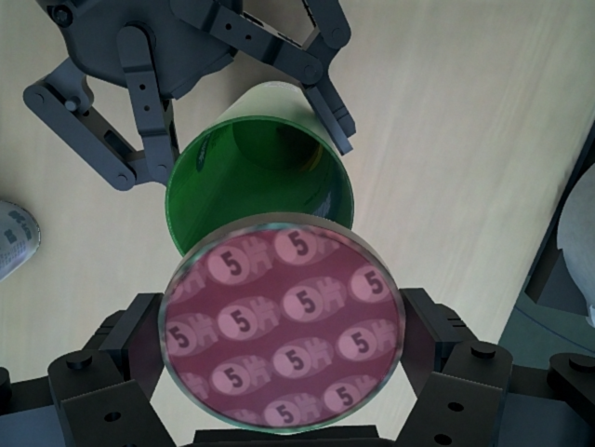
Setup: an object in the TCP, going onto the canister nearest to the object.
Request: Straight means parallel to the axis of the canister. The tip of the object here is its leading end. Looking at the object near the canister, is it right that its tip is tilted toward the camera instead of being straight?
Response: Yes
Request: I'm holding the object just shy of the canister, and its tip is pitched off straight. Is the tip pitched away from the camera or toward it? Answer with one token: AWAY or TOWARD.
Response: TOWARD
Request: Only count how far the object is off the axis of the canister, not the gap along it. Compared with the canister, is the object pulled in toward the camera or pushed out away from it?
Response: Pushed out
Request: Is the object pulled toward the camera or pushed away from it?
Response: pushed
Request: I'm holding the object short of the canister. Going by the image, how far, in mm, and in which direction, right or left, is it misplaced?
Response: 10 mm, right
